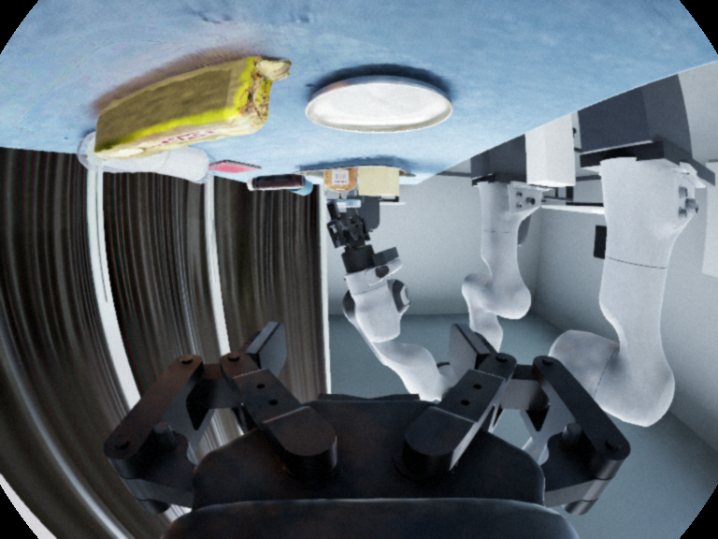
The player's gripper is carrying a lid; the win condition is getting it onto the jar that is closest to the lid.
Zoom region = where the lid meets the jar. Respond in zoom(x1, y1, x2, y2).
zoom(280, 160, 380, 260)
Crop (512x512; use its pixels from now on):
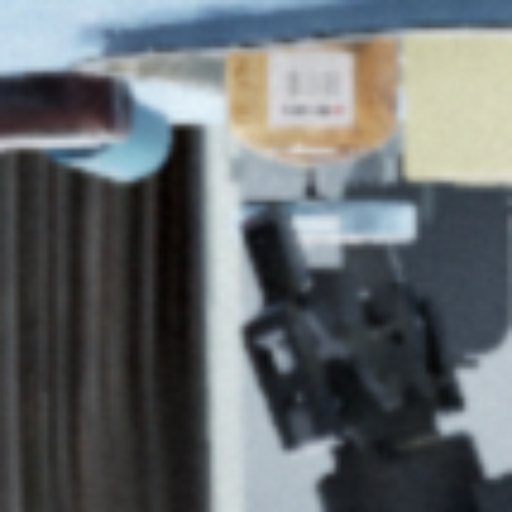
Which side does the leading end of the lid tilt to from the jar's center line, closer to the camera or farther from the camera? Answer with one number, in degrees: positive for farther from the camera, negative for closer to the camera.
1.0
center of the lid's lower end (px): (322, 208)
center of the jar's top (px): (312, 182)
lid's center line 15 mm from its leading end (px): (323, 241)
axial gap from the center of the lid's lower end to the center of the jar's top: 13.7 mm
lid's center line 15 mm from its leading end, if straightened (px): (323, 241)
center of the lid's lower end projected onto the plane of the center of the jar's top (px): (322, 178)
